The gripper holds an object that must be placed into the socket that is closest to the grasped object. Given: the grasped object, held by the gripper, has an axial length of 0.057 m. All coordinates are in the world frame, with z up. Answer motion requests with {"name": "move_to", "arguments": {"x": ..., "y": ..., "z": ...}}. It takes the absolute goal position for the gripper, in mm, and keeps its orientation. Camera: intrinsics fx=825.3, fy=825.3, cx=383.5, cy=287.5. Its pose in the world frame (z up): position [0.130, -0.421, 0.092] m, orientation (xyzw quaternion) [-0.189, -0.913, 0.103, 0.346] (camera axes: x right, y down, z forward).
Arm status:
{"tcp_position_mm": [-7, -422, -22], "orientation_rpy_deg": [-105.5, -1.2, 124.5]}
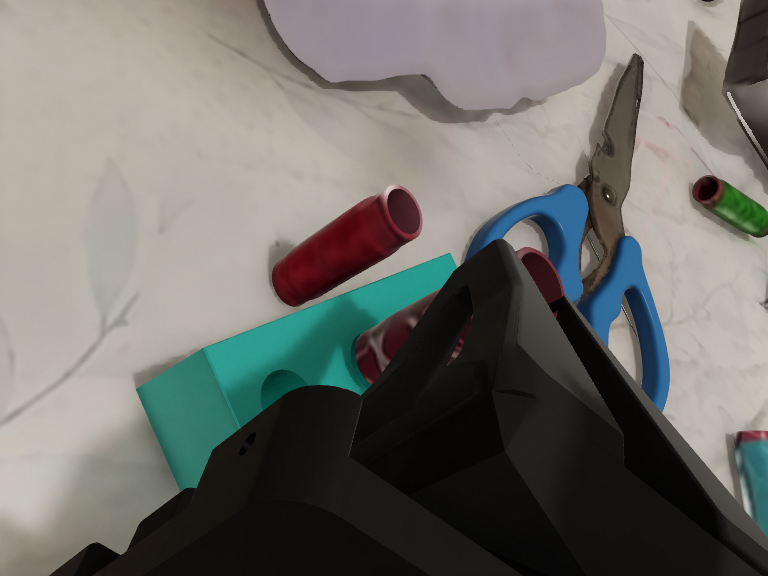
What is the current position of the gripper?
[-7, -422, -22]
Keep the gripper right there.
{"name": "move_to", "arguments": {"x": -7, "y": -422, "z": -22}}
